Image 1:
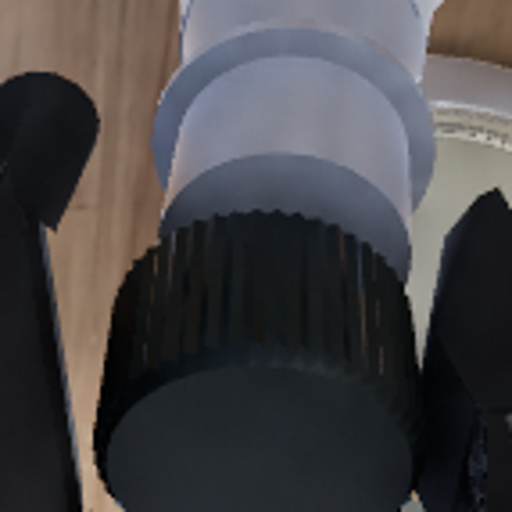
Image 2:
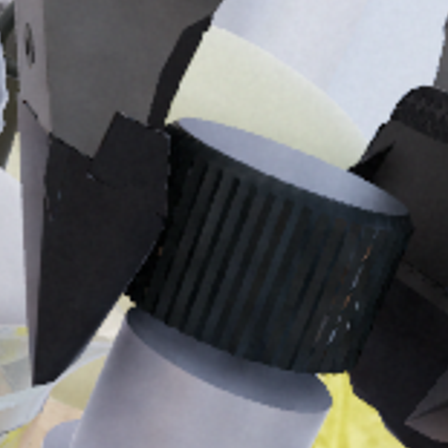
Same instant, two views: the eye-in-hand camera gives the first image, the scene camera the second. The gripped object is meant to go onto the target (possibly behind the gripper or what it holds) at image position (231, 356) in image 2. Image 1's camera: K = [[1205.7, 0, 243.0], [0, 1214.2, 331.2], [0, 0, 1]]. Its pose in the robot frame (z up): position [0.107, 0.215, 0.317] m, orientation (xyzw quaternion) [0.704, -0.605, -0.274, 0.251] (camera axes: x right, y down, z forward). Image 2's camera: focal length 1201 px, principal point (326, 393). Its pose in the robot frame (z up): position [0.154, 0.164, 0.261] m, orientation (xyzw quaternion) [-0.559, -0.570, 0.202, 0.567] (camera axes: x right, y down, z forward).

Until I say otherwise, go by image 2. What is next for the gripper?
Tilt the gripped object's back end 3° right, pivoting on its leading end. Shift the gripped object 1.5 mm right and 7.2 mm to the near side. Then slide it straight on.
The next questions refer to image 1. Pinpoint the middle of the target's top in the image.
(283, 259)
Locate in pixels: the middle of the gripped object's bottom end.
(262, 328)
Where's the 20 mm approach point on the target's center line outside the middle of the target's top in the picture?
(270, 402)
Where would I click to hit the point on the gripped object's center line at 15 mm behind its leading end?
(259, 437)
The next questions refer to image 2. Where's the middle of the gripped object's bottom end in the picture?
(236, 315)
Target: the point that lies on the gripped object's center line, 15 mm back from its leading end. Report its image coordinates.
(281, 201)
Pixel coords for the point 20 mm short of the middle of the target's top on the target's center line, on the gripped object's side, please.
(303, 199)
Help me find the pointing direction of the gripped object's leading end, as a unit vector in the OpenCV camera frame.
[-0.37, 0.88, 0.30]
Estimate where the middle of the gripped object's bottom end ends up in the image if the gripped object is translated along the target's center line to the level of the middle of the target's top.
(226, 335)
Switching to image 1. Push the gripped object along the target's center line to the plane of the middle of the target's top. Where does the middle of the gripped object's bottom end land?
(263, 309)
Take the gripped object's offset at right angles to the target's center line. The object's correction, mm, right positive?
1.5 mm
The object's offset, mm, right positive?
-1.5 mm
